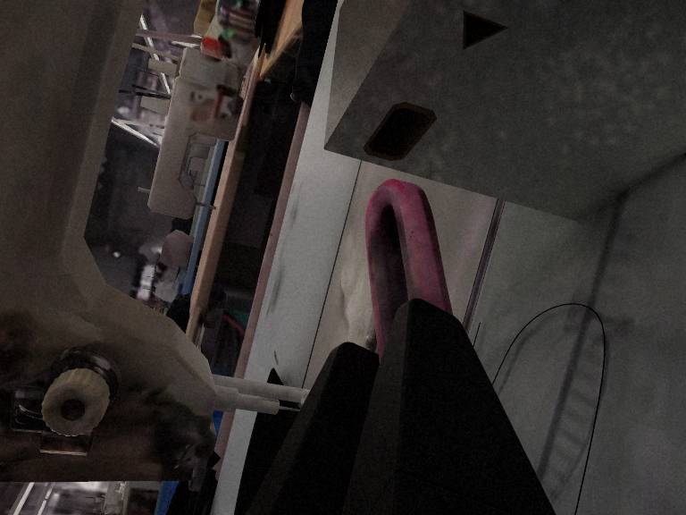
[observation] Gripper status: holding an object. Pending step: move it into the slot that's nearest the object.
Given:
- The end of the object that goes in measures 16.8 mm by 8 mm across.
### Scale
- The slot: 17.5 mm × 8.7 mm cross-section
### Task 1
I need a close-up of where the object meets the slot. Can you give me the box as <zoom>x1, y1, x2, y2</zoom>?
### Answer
<zoom>260, 0, 610, 350</zoom>
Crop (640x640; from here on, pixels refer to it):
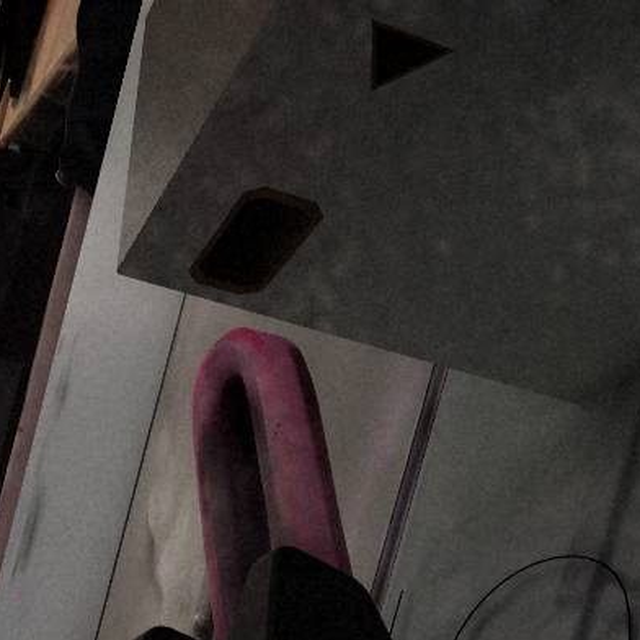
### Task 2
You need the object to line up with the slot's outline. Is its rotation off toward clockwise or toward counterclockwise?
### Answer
It's off toward clockwise.
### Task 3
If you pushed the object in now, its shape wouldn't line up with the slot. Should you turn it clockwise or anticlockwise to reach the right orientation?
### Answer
Turn it anticlockwise.
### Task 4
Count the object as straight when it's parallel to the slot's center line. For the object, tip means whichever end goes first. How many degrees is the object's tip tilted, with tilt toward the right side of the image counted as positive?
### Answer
-11°
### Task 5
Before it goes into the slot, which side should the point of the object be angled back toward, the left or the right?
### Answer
It should be angled back toward the right.
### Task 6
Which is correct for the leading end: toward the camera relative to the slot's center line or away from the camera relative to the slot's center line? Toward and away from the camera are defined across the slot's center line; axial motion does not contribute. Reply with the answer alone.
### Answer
toward
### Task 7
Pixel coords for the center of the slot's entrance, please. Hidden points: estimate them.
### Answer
[253, 245]
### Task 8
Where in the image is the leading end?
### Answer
[239, 340]
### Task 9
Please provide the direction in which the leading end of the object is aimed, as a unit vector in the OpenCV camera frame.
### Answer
[-0.11, -0.90, 0.43]
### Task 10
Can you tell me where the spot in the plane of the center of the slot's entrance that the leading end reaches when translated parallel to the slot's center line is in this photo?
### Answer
[245, 228]
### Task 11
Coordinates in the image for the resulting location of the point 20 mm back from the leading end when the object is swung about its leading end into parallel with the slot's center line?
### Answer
[230, 498]
